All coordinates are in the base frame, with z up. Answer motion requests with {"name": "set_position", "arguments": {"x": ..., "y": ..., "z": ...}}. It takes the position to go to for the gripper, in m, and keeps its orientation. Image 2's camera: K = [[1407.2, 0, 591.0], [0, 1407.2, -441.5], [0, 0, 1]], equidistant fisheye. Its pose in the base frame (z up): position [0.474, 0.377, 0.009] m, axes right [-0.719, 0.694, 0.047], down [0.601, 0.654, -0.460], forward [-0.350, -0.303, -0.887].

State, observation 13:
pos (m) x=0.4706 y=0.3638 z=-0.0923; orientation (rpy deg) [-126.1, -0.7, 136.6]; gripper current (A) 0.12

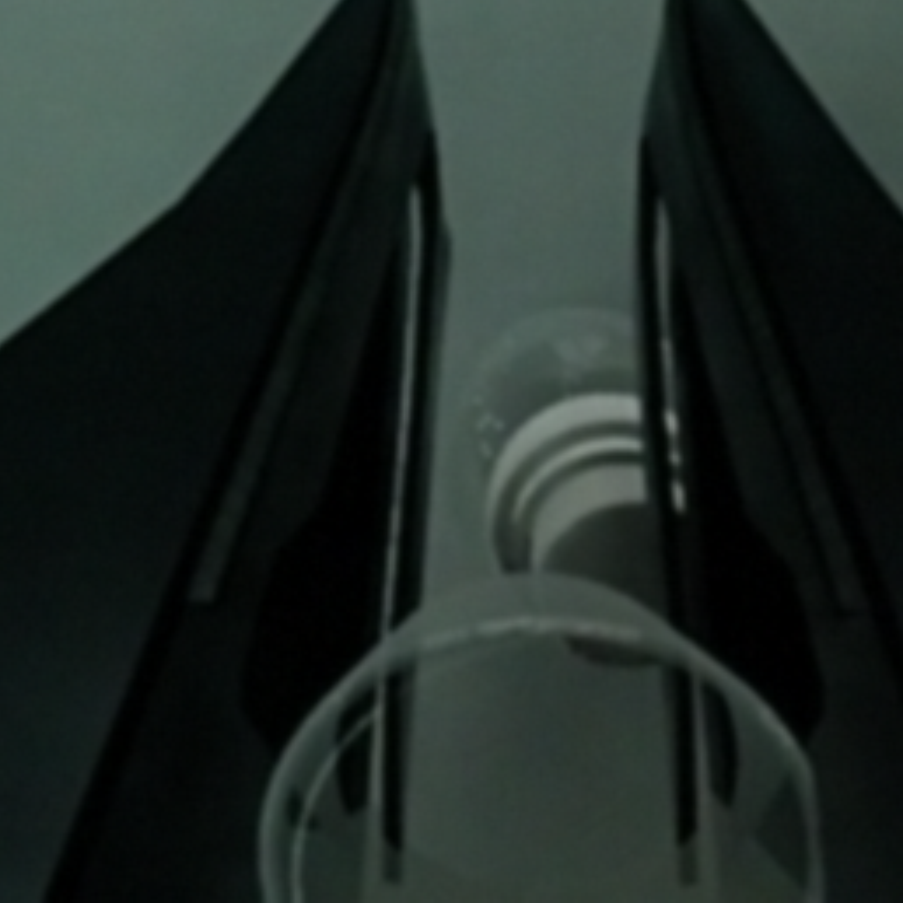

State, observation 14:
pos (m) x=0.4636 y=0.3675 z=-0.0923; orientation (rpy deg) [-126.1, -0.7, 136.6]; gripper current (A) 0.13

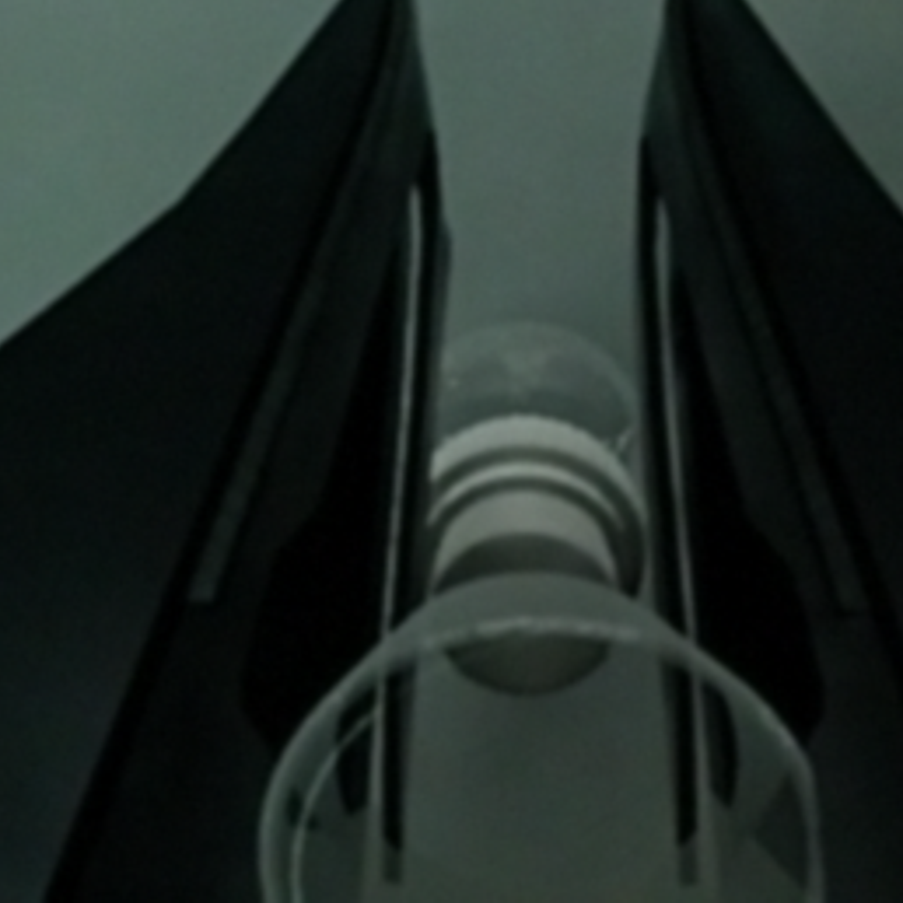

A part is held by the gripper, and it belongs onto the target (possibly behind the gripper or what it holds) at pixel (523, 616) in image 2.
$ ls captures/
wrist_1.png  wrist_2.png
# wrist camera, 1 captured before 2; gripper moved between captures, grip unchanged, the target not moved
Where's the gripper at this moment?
x=0.4636 y=0.3675 z=-0.0923
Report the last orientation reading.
[-126.1, -0.7, 136.6]
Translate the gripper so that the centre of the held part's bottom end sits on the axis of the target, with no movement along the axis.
{"name": "set_position", "arguments": {"x": 0.4591, "y": 0.3619, "z": -0.0923}}
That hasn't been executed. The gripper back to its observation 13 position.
{"name": "set_position", "arguments": {"x": 0.4706, "y": 0.3638, "z": -0.0923}}
